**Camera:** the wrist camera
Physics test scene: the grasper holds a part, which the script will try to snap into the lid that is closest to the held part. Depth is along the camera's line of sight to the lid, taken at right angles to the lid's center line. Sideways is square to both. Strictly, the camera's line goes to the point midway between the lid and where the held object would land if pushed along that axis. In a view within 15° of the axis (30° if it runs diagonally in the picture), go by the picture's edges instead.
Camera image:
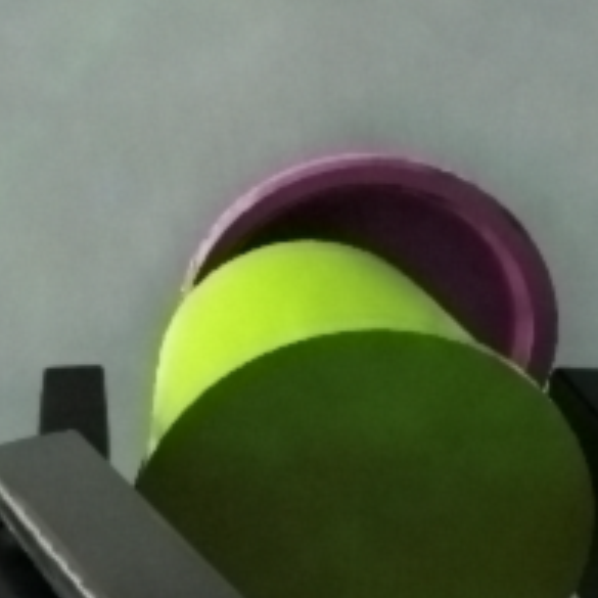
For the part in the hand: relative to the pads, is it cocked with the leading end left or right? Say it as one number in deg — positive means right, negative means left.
0
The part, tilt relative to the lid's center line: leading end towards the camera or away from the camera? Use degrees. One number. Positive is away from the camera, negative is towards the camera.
-7
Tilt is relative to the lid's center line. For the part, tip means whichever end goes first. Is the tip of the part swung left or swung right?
It's swung left.
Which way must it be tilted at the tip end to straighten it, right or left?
right
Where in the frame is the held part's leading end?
[299, 364]
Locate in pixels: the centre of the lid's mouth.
[366, 333]
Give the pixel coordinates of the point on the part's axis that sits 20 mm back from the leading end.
[328, 424]
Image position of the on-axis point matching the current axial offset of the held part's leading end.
[370, 340]
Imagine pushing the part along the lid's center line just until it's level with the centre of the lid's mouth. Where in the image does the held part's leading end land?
[296, 357]
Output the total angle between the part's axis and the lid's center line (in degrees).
7°
